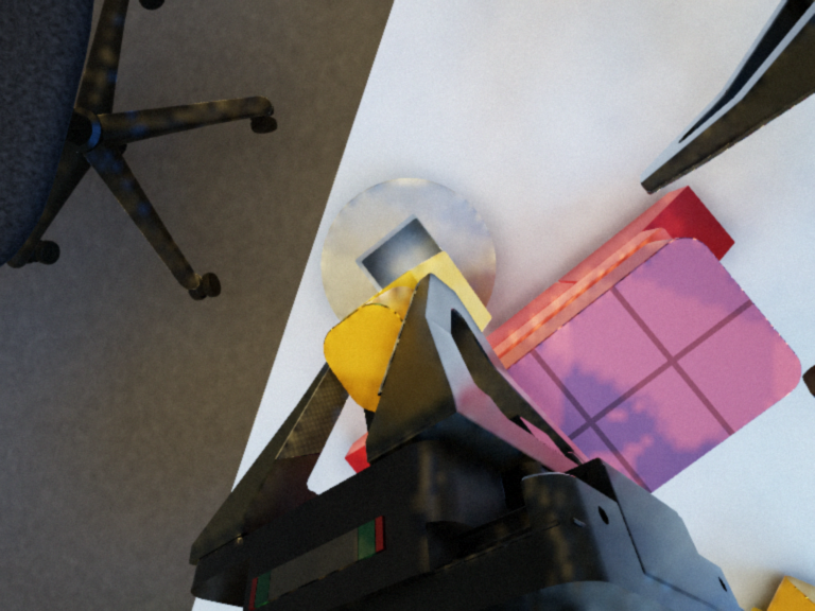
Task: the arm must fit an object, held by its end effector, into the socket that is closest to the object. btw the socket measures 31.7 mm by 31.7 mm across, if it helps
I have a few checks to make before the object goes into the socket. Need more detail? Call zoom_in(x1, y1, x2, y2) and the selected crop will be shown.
zoom_in(250, 90, 550, 390)
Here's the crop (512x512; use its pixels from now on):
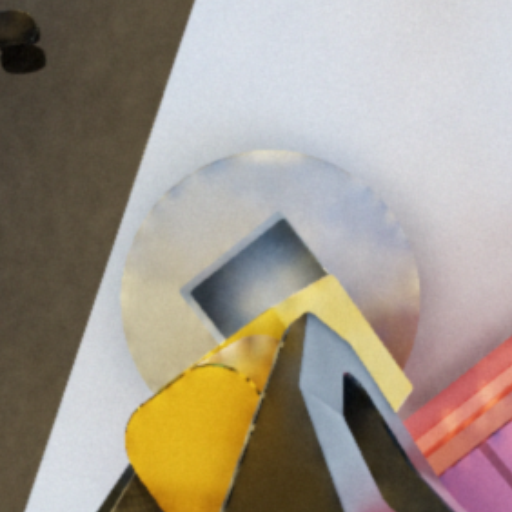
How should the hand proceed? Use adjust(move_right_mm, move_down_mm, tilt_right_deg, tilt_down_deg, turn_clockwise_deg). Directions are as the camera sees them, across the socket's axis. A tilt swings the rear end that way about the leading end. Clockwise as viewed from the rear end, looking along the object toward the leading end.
adjust(-12.8, -14.9, 16, -12, -3)
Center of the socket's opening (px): [267, 301]
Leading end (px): [318, 367]
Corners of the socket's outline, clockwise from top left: [177, 290], [279, 209], [360, 313], [256, 392]
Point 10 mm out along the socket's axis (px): [264, 301]
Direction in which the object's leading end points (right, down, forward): [0.35, -0.26, 0.90]
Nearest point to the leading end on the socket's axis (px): [261, 300]
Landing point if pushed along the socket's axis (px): [320, 363]
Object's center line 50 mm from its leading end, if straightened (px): [310, 385]
